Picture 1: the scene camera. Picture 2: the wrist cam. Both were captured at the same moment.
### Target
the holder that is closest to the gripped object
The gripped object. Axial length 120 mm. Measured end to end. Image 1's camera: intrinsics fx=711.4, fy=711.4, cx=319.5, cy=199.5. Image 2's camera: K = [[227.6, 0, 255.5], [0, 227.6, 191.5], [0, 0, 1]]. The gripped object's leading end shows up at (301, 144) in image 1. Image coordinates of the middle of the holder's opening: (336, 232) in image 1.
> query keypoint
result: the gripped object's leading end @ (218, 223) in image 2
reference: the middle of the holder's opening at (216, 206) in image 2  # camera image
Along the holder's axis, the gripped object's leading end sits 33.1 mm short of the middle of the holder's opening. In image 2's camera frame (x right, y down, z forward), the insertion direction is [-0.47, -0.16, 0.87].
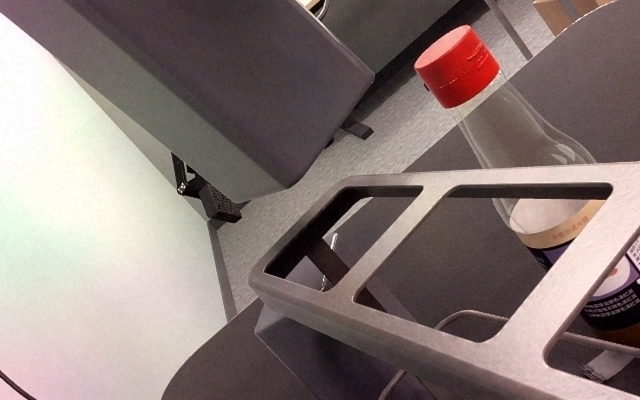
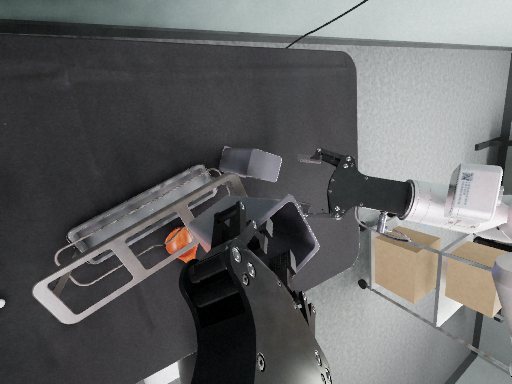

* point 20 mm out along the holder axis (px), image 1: (298, 189)
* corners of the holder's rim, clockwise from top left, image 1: (342, 186), (428, 185), (329, 295), (260, 272)
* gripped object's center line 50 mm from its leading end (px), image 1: (173, 32)
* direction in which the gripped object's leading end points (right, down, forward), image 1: [0.73, 0.63, 0.26]
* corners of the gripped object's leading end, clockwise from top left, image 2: (185, 224), (228, 193), (247, 222), (208, 254)
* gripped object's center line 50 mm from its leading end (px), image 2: (236, 231)
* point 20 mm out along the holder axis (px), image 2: (222, 210)
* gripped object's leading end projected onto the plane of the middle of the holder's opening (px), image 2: (209, 216)
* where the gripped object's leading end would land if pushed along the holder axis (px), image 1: (367, 221)
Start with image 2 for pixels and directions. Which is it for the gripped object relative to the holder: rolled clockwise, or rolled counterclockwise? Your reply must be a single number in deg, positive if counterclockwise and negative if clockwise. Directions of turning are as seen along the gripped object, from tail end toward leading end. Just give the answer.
+4.4
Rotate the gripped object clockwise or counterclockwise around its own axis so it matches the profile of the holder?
clockwise
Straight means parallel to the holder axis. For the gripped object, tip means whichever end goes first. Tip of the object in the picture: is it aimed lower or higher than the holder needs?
lower
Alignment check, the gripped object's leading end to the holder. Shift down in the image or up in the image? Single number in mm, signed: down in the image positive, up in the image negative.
-11
